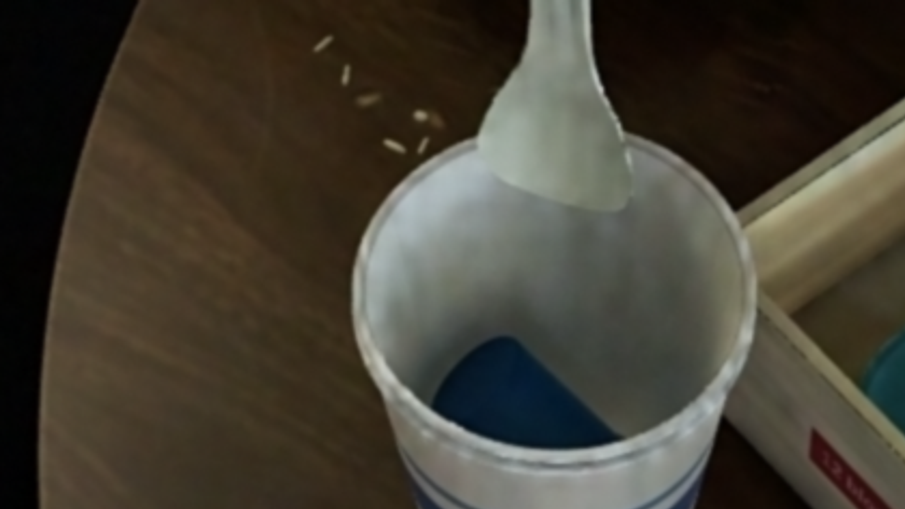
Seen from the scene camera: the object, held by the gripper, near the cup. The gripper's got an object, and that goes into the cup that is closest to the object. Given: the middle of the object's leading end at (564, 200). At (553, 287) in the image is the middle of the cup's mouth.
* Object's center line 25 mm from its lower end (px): (562, 131)
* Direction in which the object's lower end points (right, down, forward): [0.09, 0.52, 0.85]
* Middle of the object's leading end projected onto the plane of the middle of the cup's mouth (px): (564, 273)
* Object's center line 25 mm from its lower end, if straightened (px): (563, 132)
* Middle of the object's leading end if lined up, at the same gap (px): (551, 214)

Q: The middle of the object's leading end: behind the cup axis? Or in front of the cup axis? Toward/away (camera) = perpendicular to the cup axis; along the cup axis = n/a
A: Behind

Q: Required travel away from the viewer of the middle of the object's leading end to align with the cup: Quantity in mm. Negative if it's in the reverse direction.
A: -3.4

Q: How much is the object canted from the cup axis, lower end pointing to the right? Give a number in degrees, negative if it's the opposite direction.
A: 0

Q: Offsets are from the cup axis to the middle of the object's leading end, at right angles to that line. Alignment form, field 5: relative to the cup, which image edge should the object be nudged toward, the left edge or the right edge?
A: Left edge

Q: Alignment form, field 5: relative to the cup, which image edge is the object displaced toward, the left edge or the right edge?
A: Right edge
